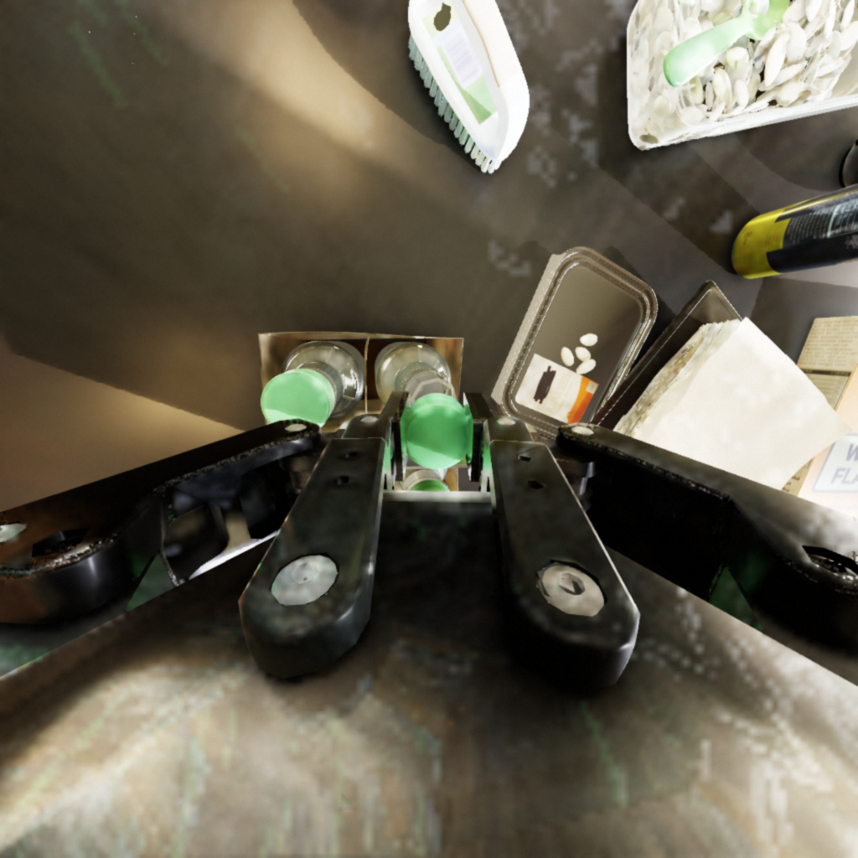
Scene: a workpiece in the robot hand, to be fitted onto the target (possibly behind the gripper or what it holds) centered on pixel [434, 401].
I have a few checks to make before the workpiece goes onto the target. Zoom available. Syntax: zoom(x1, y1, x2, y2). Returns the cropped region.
zoom(320, 330, 480, 490)
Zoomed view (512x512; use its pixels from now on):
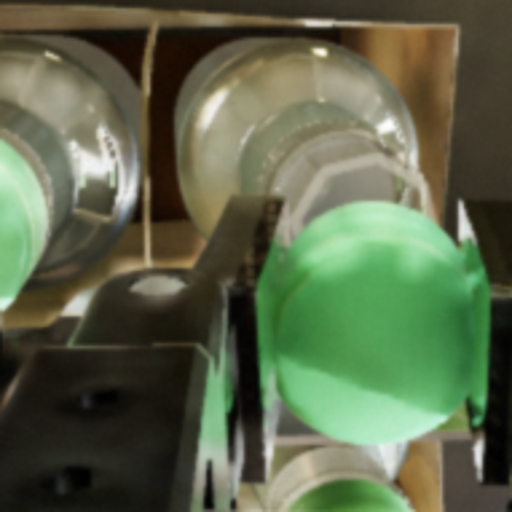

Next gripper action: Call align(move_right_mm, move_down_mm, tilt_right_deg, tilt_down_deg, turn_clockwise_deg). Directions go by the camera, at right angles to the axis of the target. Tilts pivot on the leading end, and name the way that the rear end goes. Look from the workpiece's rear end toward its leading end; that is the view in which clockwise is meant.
align(0.2, -7.7, 11, -5, 0)

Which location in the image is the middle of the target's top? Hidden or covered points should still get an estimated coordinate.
[365, 229]

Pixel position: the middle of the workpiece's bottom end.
[372, 294]

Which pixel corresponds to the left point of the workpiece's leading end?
[275, 292]

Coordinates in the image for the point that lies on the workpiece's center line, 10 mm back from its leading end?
[372, 322]

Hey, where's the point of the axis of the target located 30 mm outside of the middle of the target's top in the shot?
[421, 284]

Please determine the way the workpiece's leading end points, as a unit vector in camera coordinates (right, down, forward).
[0.01, -0.36, 0.93]

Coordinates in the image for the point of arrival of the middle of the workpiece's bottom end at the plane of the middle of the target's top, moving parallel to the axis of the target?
[364, 284]
